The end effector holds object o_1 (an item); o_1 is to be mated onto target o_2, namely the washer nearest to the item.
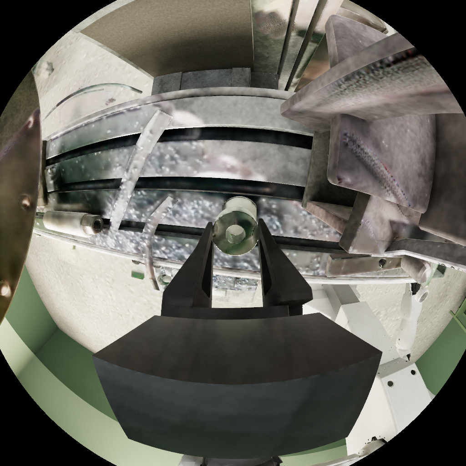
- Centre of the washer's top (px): (239, 217)
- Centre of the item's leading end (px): (235, 227)
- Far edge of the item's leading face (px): (229, 245)
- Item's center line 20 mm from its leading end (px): (235, 234)
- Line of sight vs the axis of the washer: 17°
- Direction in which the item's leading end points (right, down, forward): [0.02, -0.33, 0.94]
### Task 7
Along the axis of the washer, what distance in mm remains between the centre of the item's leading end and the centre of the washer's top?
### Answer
Unclear from this far: about 26 to 48 mm. A closer look would settle it.
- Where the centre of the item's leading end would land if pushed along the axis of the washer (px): (239, 216)
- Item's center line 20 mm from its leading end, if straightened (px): (233, 234)
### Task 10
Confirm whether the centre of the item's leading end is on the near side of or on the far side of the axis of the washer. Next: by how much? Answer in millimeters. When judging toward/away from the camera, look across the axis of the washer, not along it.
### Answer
Near side, 0.3 mm
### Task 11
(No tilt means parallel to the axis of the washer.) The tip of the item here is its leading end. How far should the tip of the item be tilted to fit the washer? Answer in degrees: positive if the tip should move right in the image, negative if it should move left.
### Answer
+5°
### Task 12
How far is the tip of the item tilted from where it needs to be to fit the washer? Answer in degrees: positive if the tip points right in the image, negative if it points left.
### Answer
-5°
